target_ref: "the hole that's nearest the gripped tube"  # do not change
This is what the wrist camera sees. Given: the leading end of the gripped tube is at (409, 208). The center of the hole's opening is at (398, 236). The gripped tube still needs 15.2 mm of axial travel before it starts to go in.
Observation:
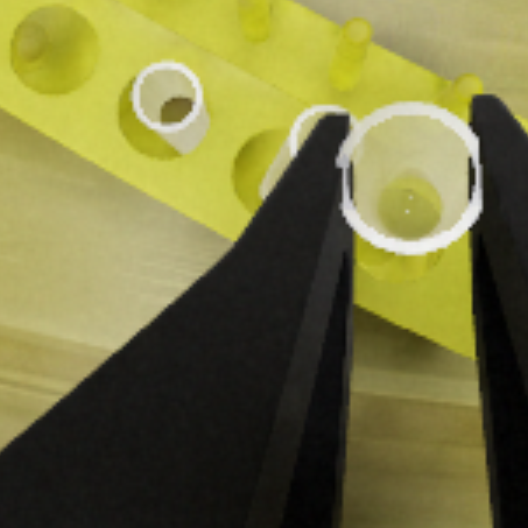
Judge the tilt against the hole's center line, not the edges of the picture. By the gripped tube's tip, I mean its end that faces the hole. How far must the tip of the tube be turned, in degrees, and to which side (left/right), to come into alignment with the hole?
6.5 degrees, left
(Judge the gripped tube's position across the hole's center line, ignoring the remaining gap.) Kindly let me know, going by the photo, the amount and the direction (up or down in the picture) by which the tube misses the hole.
Up, 6.2 mm
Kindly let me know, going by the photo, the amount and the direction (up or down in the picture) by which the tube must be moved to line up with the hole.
Down, 6.2 mm
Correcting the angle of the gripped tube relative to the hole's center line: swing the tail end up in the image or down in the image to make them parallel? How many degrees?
up, 0.6 deg
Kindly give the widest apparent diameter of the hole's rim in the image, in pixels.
96 px
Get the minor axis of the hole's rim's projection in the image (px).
94 px
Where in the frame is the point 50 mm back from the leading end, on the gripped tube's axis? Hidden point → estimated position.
(410, 202)
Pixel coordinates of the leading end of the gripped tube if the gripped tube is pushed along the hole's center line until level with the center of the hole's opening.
(402, 210)
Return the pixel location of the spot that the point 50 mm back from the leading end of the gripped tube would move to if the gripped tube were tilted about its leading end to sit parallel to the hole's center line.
(442, 199)
